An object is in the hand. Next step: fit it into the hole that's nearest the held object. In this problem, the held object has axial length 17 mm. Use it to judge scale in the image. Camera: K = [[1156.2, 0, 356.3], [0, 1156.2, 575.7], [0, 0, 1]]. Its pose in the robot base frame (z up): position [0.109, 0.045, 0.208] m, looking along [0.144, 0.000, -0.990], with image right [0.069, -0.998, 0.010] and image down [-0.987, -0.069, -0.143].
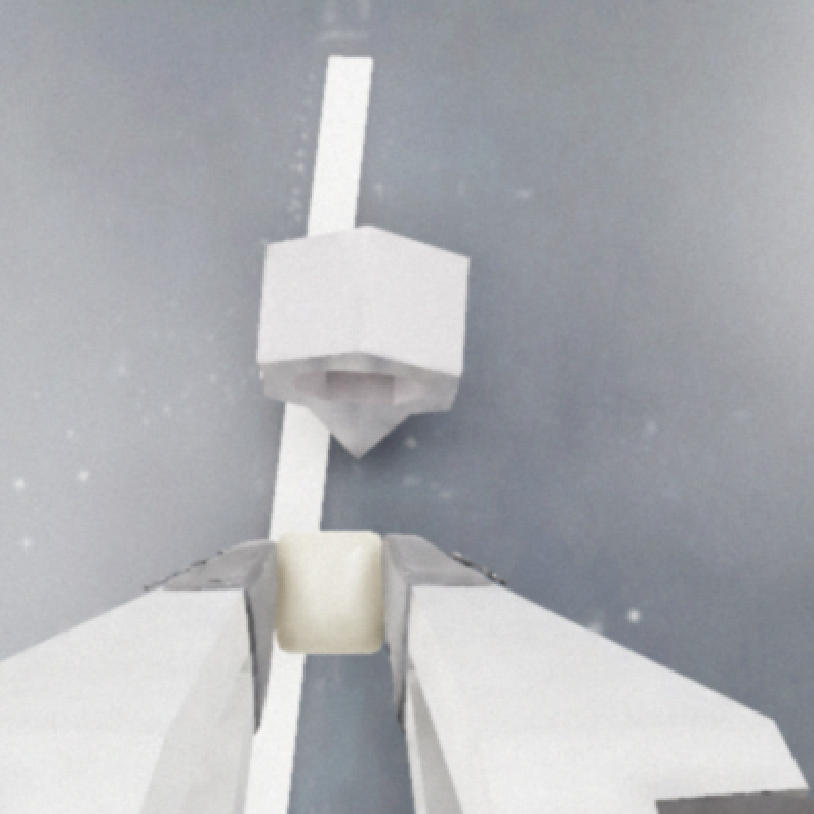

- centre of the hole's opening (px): [358, 388]
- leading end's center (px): [329, 534]
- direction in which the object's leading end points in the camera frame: [-0.01, -0.98, 0.20]
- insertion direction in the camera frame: [0.07, -0.99, 0.14]
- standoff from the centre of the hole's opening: 22.1 mm
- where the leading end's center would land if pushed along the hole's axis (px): [340, 387]
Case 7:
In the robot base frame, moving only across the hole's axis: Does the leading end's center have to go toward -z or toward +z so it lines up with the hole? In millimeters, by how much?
+z, 0.3 mm
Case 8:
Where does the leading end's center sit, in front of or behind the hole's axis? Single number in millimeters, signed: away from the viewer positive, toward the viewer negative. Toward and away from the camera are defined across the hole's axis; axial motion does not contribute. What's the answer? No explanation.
0.3
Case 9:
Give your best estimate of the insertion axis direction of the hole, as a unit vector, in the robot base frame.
[1.00, 0.00, 0.00]
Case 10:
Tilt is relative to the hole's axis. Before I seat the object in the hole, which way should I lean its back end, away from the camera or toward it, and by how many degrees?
Away from the camera, by 3 degrees.
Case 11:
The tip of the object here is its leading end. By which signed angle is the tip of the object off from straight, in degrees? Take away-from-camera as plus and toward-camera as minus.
+3°
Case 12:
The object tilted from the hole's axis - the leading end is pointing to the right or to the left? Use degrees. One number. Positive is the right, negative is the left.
-4
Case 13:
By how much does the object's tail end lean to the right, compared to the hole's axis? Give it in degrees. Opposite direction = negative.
4
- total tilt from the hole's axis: 5°
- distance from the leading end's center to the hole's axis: 2.7 mm
